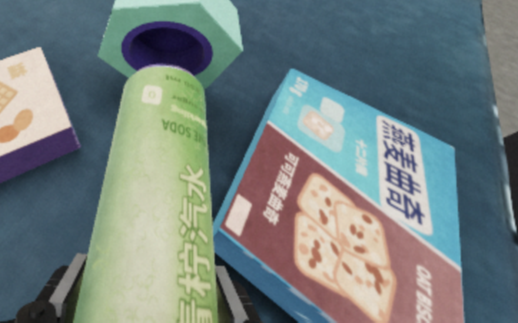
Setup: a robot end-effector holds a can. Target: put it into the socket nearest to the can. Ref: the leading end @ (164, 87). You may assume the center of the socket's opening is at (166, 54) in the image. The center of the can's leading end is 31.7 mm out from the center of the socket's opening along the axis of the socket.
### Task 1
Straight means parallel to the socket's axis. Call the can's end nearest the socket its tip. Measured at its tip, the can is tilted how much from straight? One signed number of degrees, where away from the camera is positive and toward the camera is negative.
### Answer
+6°

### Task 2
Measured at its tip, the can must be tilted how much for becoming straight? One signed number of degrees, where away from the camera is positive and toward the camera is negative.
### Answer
-6°

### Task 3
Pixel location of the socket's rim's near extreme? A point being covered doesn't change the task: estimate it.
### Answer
(168, 27)

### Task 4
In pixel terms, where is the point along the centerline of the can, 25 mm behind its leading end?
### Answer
(162, 117)

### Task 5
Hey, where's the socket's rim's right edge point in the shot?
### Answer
(203, 57)

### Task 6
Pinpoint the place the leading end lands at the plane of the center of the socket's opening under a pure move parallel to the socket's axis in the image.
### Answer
(167, 53)

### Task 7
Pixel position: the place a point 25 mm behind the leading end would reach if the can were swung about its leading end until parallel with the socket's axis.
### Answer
(161, 119)
